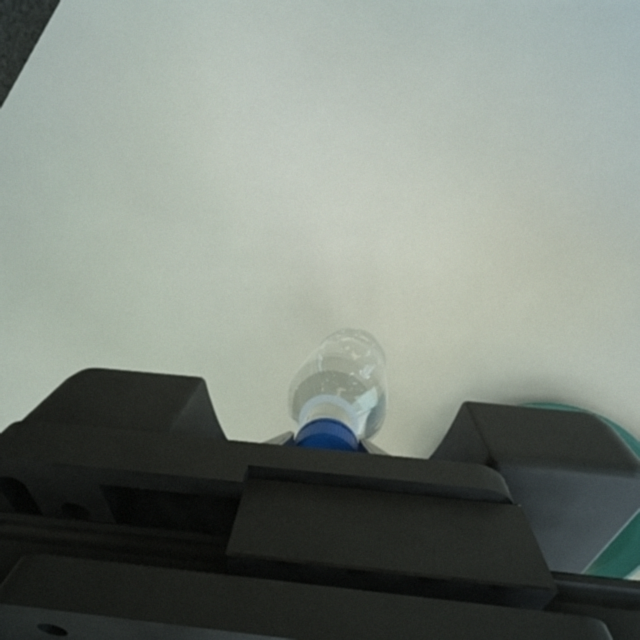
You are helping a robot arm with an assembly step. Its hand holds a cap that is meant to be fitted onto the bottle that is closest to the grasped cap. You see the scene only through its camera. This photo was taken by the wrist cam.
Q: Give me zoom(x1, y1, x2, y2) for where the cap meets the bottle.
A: zoom(250, 400, 360, 510)
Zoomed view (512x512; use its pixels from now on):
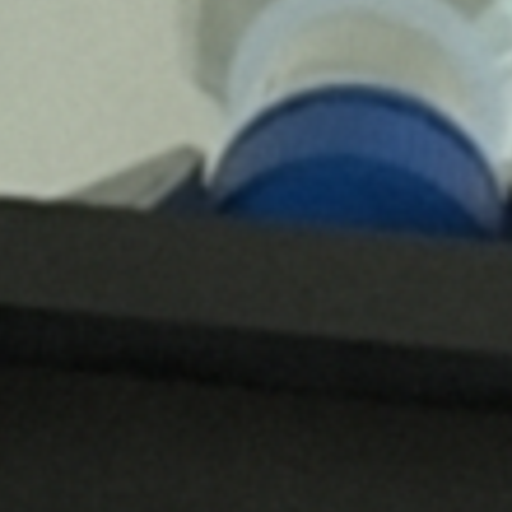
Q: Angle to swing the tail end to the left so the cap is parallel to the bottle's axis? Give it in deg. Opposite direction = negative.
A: +5
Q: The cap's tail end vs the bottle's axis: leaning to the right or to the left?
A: right
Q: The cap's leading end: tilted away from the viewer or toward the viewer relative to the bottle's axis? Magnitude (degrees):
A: away, 2°
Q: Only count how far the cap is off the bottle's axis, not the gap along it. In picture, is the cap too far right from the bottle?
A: Yes
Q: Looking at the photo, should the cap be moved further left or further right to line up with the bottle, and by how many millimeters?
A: Further left, 2.9 mm
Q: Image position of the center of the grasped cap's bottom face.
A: (355, 225)
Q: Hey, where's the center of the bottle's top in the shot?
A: (345, 165)
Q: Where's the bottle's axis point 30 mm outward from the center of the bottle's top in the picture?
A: (284, 335)
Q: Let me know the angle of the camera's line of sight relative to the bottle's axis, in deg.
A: 30°
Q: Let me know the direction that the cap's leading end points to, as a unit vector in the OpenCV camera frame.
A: [0.09, -0.17, 0.98]
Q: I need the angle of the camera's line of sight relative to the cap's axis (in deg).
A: 30°
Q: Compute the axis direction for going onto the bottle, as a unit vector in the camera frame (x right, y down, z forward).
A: [0.19, -0.17, 0.97]
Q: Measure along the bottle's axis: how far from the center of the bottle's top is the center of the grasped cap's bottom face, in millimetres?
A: 10.2 mm
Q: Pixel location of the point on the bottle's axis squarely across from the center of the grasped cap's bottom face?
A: (327, 216)
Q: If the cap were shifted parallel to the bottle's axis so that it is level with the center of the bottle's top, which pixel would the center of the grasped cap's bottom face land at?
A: (372, 173)
